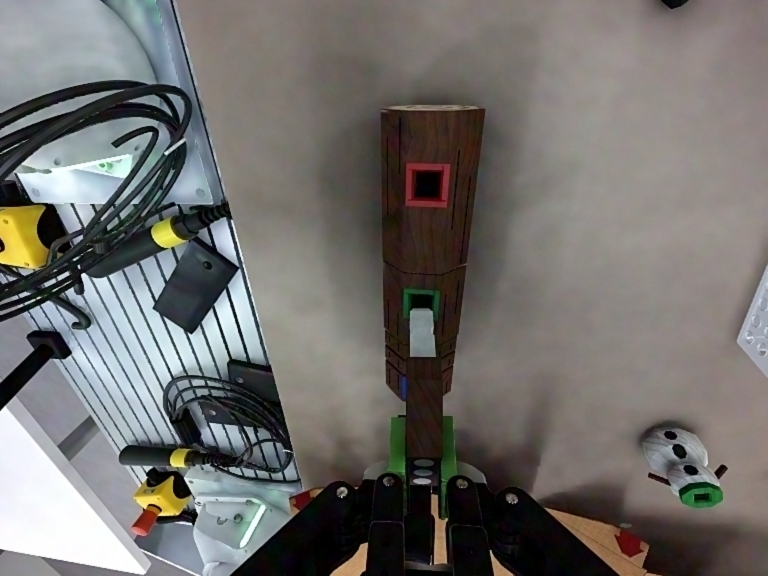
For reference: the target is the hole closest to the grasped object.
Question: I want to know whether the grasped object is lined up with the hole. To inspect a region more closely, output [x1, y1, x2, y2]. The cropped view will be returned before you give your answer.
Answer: [360, 260, 480, 380]
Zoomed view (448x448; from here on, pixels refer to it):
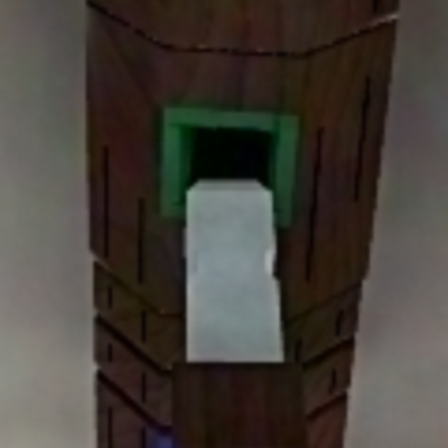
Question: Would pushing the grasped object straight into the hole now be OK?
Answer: Not yet. Tilt the grasped object's tail end 6.2° left and 14.4° toward the camera, pivoting on its leading end. Shift the grasped object 4.6 mm away from the camera. Then push it straight in.
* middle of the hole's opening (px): [227, 167]
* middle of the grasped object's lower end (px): [227, 199]
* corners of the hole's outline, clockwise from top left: [184, 126], [275, 132], [269, 207], [182, 201]
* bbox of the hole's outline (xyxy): [182, 126, 275, 207]
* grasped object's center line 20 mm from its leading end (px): [231, 311]
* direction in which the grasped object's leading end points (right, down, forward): [0.05, -0.71, 0.71]
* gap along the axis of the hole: 15.6 mm
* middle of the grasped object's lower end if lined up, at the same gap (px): [221, 224]
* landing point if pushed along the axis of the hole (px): [233, 143]
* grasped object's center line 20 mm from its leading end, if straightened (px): [218, 283]
